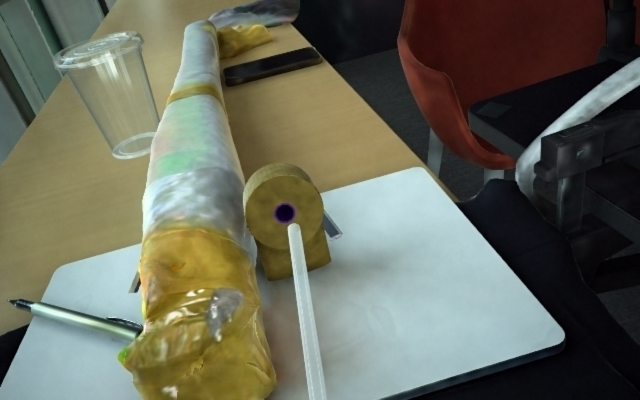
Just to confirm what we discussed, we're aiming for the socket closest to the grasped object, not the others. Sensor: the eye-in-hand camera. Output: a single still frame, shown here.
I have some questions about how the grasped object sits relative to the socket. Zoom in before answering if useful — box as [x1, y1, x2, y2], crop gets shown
[210, 150, 330, 270]
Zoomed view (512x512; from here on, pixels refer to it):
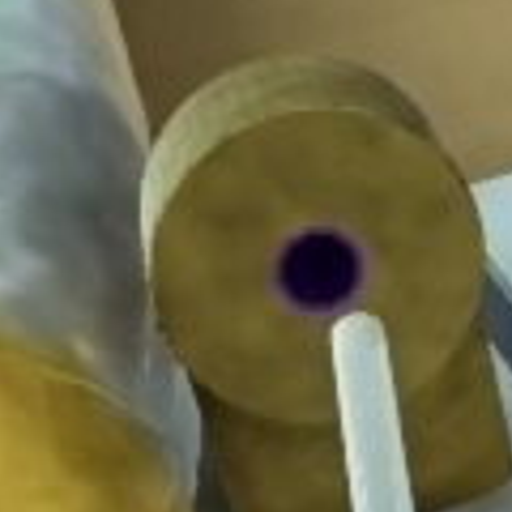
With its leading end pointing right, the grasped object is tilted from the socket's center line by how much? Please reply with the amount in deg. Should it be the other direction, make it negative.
7
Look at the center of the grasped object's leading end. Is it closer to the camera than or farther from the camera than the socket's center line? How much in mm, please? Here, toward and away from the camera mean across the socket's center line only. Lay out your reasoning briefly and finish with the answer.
Leading end at (357, 333), socket at (319, 270)
Gap along the axis ≈ 33.0 mm
Pushed straight in, it lands at (323, 238)
Its miss has a component of 28.7 px closer to the camera
Scale that way ≈ 7.47 px/mm
Offset = 28.7 / 7.47 = 3.8 mm
=> Closer, 3.8 mm
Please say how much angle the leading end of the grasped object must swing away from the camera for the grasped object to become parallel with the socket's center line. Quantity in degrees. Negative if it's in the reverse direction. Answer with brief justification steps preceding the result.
Leading end at (357, 333)
20 mm back along its center line: (375, 456)
If it were straight, that would be at (383, 403)
The difference has a component of 51.0 px farther from the camera
At about 8.83 px/mm, that's 51.0 / 8.83 = 5.8 mm
Its tail end leans asin(5.8 / 20) = 17° that way, so its leading end points closer to the camera
=> 17
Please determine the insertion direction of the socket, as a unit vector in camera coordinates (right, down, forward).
[-0.18, -0.31, 0.93]
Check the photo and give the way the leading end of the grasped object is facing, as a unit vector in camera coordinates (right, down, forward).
[-0.13, -0.59, 0.79]
